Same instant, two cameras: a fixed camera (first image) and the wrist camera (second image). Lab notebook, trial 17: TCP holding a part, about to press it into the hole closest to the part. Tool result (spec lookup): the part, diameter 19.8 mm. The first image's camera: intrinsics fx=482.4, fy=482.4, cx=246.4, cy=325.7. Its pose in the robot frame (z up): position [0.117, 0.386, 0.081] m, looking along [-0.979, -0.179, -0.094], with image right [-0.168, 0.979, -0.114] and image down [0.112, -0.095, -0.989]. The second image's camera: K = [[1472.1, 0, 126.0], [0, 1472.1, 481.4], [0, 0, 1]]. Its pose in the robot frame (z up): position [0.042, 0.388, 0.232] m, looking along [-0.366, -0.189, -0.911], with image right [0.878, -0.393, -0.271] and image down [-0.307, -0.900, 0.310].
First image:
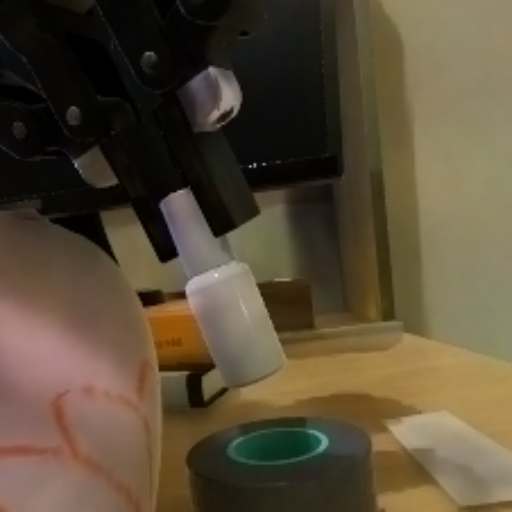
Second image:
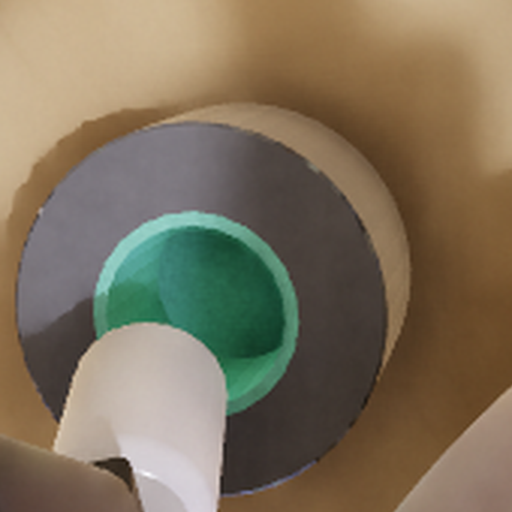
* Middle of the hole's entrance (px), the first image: (277, 444)
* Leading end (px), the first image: (256, 375)
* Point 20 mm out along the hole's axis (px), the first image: (269, 377)
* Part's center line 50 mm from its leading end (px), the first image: (191, 216)
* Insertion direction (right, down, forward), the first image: [0.11, 0.99, 0.09]
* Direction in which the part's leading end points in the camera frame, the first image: [0.38, 0.92, 0.11]
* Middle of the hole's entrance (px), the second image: (194, 318)
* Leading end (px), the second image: (150, 389)
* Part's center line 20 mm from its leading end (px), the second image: (136, 466)
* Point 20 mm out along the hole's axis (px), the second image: (158, 350)
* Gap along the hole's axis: 20.2 mm
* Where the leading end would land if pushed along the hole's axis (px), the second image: (187, 353)
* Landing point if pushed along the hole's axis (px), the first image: (264, 441)
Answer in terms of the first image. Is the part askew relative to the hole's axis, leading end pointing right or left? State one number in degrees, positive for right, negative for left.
16
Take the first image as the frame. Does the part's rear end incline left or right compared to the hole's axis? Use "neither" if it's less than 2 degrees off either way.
Left
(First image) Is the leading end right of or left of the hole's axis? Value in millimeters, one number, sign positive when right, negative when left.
-3.8
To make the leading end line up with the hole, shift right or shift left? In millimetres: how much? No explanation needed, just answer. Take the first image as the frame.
Right, 3.8 mm
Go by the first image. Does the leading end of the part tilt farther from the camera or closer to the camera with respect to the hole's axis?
Farther
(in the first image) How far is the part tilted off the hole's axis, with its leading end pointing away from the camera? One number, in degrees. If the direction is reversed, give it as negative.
2
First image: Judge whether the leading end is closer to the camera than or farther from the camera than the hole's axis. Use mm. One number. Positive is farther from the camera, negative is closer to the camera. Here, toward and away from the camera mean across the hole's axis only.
3.6
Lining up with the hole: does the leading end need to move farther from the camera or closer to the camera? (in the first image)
Closer
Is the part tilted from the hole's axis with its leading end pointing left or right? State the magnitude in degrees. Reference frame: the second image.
Left, 10 degrees
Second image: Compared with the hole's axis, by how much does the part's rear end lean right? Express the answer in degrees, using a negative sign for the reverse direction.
10
